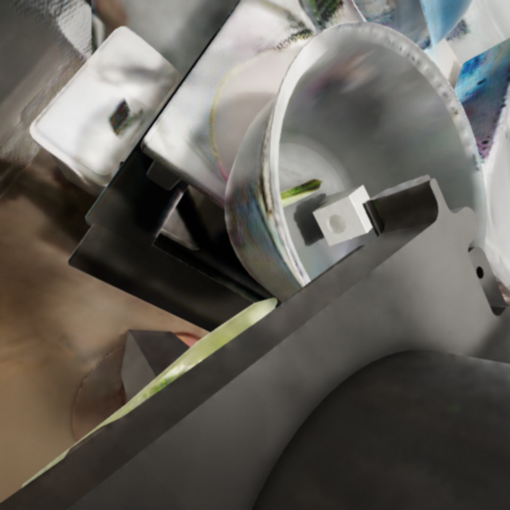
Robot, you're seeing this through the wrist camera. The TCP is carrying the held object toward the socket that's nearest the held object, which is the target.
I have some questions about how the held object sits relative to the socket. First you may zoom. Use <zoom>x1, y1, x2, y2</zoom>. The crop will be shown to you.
<zoom>190, 180, 410, 400</zoom>
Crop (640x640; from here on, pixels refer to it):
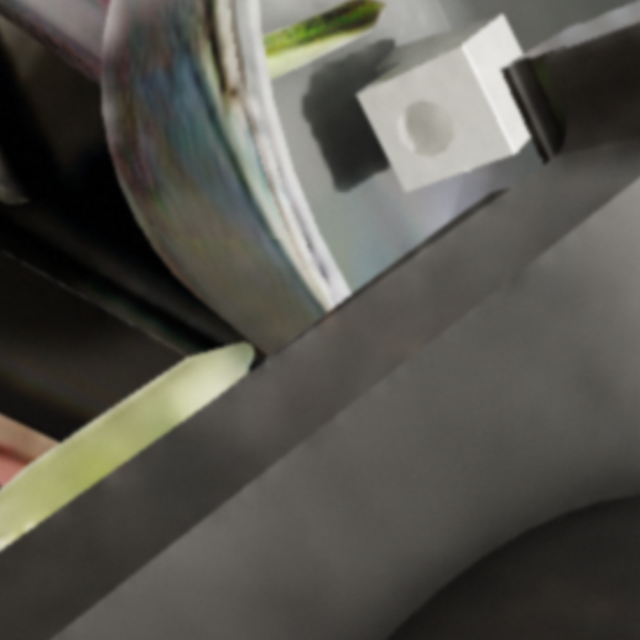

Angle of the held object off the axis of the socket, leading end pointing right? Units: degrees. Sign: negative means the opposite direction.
+4

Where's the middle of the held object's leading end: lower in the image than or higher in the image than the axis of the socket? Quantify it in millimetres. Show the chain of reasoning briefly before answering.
Leading end at (247, 349), socket at (424, 129)
Gap along the axis ≈ 117.8 mm
Pushed straight in, it lands at (439, 159)
Its miss has a component of 26.1 px down in the image
Scale that way ≈ 2.96 px/mm
Offset = 26.1 / 2.96 = 8.8 mm
Answer: Lower, 8.8 mm

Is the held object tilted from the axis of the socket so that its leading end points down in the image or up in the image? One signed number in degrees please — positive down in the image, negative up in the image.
-1
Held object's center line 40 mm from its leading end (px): (123, 459)
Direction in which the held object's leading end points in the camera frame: [0.62, -0.40, 0.68]
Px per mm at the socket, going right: 3.1
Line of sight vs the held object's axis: 49°
